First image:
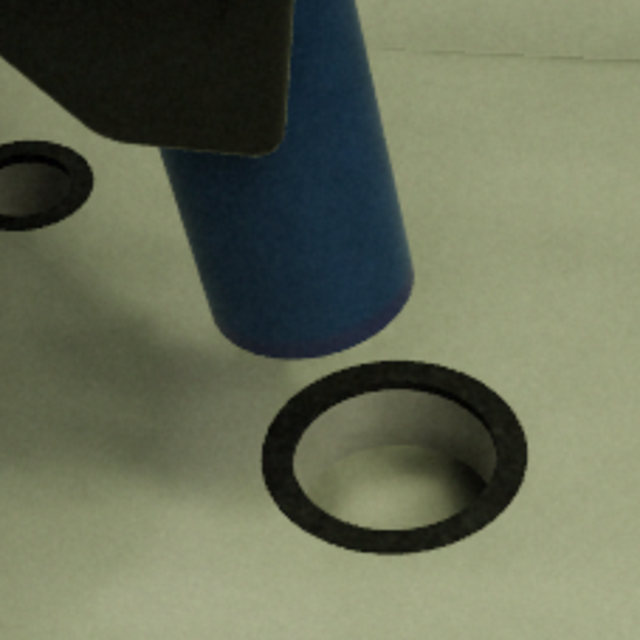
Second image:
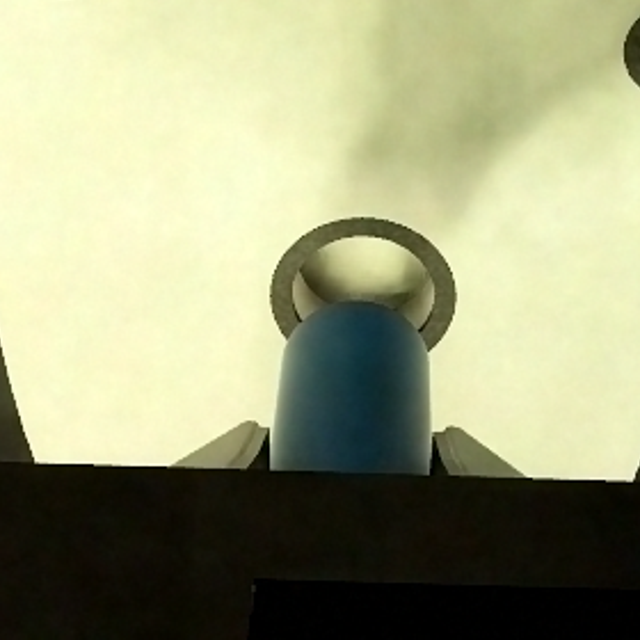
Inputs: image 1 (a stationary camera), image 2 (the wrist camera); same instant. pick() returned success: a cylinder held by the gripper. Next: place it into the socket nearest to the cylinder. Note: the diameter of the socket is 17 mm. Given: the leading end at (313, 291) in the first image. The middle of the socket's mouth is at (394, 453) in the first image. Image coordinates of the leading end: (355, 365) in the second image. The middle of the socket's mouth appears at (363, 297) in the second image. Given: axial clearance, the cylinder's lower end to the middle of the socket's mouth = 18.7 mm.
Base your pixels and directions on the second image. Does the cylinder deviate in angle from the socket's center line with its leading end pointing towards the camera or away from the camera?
away
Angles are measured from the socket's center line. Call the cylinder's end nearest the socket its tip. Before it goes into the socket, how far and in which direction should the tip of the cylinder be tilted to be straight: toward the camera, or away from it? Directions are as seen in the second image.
8° toward the camera
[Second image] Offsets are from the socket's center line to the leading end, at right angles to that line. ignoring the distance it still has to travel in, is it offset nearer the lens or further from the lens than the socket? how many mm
nearer the lens, 5.5 mm
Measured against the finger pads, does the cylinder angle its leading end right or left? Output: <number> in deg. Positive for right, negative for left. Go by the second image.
0
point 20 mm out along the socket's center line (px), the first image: (384, 275)
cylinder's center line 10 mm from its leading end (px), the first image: (285, 191)
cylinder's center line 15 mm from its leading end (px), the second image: (350, 451)
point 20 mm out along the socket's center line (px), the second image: (356, 416)
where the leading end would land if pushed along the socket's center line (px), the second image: (362, 258)
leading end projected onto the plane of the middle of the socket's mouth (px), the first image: (328, 456)
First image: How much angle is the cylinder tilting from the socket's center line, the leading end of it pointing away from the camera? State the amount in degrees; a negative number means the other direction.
-1
